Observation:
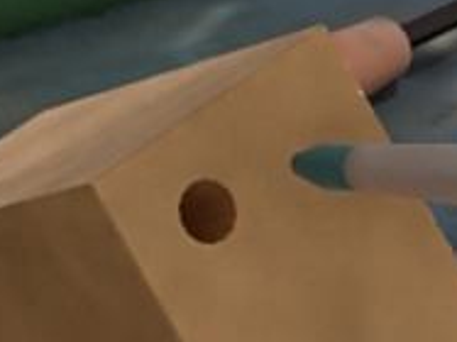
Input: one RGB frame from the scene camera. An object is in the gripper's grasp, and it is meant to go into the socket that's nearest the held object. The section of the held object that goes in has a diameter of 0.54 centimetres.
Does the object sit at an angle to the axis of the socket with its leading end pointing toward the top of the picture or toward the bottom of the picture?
up

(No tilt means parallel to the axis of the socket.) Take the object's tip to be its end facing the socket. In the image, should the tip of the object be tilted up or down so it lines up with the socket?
down

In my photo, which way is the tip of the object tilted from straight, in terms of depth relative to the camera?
Away from the camera

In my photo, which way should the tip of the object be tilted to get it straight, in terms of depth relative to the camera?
Toward the camera

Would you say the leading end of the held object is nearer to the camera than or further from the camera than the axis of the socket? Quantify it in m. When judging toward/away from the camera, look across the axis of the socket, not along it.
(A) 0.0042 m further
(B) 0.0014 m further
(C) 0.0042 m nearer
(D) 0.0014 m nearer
A

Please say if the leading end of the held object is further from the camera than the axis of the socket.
yes
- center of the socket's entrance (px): (207, 211)
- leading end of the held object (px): (298, 163)
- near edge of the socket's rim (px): (179, 218)
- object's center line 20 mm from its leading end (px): (410, 171)
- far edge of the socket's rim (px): (235, 204)
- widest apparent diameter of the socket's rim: 66 px
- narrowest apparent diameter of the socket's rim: 57 px
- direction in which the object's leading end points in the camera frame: [-0.49, 0.02, 0.87]
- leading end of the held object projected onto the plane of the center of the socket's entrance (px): (239, 178)
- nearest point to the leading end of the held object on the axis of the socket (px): (266, 197)
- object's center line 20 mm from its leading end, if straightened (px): (410, 135)
